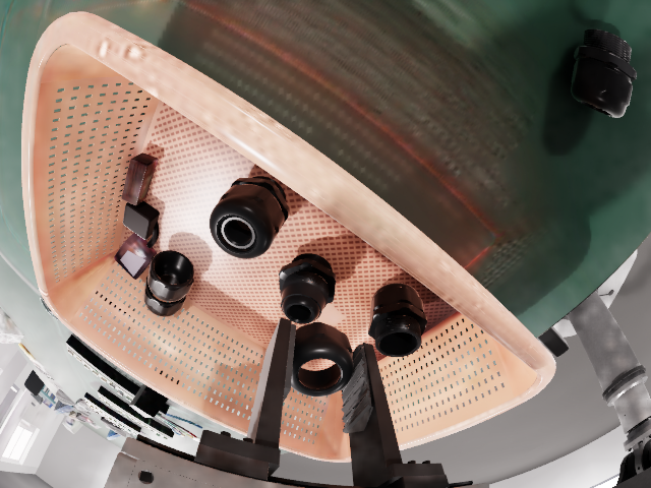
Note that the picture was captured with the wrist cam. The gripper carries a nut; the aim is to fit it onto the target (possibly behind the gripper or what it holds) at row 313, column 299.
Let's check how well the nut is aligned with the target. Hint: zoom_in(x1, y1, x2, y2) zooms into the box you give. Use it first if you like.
zoom_in(250, 260, 410, 420)
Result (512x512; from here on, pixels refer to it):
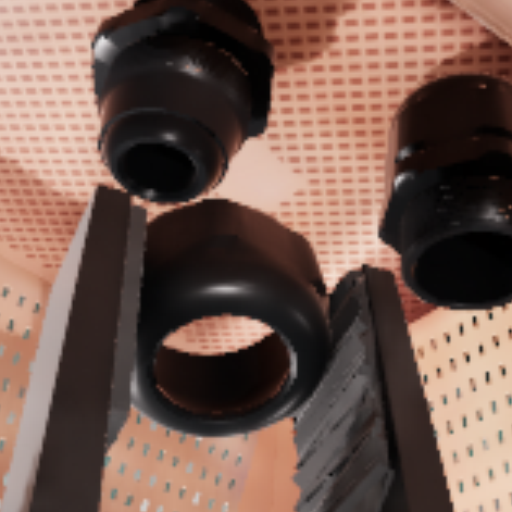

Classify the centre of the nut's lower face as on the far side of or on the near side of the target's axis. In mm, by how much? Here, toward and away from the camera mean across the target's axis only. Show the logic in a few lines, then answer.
Leading end at [211, 285], target at [158, 172]
Gap along the axis ≈ 20.3 mm
Pushed straight on, it lands at [226, 206]
Its miss has a component of 18.4 px to the far side
Scale that way ≈ 3.16 px/mm
Offset = 18.4 / 3.16 = 5.8 mm
Final answer: Far side, 5.8 mm

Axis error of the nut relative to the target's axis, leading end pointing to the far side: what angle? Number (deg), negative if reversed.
23

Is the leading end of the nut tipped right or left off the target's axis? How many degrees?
Left, 9 deg

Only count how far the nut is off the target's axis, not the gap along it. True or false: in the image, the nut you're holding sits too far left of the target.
False

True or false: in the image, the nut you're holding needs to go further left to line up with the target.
True

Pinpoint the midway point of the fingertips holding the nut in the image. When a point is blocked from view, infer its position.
[221, 287]

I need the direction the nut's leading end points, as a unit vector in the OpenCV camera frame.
[-0.10, -0.23, 0.97]
